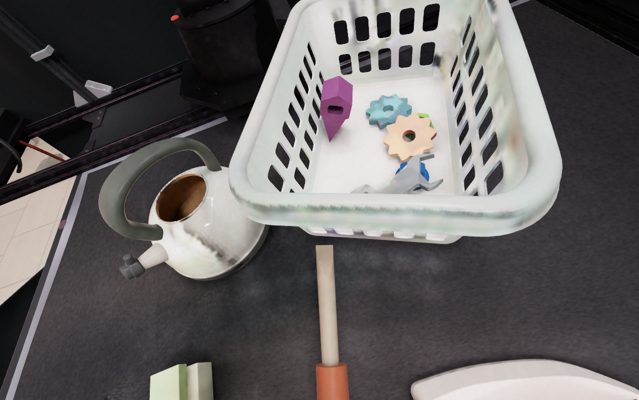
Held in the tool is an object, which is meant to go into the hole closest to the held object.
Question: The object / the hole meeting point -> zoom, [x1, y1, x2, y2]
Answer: [170, 40, 490, 360]
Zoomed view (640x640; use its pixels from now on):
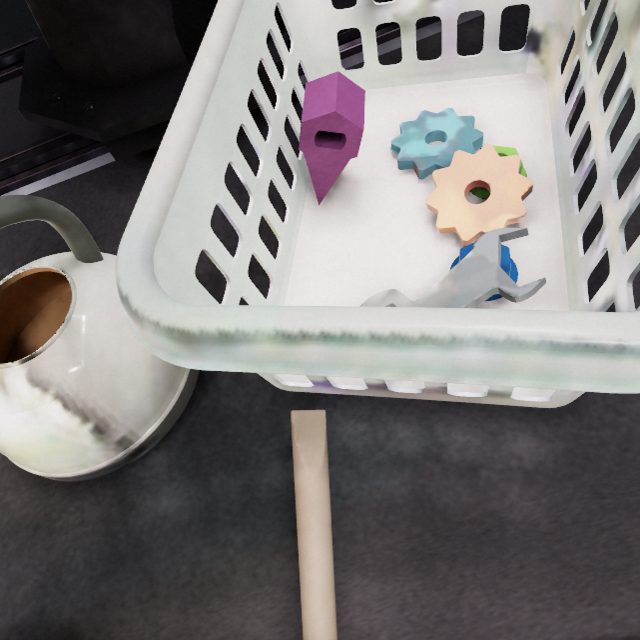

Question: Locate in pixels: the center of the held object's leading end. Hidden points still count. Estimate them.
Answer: (308, 410)

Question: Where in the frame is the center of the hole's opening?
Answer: (330, 140)

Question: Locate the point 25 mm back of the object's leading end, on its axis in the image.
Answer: (311, 478)

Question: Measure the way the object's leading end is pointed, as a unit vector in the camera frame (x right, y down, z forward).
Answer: [-0.05, -0.91, 0.41]

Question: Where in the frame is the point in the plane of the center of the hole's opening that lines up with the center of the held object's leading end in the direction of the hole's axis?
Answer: (329, 137)

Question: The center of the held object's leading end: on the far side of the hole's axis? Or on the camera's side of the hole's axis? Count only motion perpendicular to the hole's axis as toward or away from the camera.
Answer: Camera's side

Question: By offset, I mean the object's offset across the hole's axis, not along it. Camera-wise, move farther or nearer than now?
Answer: Farther

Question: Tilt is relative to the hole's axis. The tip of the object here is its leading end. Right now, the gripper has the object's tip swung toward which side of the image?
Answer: Left

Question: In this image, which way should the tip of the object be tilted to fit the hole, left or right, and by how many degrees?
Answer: Right, 7 degrees

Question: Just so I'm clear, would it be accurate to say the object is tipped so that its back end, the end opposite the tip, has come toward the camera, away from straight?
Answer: No

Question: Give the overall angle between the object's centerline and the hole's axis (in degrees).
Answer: 9
